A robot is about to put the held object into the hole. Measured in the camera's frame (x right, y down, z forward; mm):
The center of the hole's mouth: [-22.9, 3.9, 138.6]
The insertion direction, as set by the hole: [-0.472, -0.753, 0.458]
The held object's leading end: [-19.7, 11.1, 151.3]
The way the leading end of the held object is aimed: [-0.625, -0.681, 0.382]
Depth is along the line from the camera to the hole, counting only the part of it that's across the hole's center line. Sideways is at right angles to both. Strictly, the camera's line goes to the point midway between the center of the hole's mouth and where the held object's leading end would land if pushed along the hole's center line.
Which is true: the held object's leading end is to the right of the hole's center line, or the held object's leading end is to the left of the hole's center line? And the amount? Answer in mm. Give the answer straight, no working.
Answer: 1.4 mm right

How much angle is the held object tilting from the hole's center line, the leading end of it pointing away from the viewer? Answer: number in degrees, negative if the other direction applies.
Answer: -3

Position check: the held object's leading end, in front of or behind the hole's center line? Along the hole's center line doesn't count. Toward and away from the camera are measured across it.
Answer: Behind

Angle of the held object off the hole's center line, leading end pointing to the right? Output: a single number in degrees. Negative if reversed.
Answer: -10
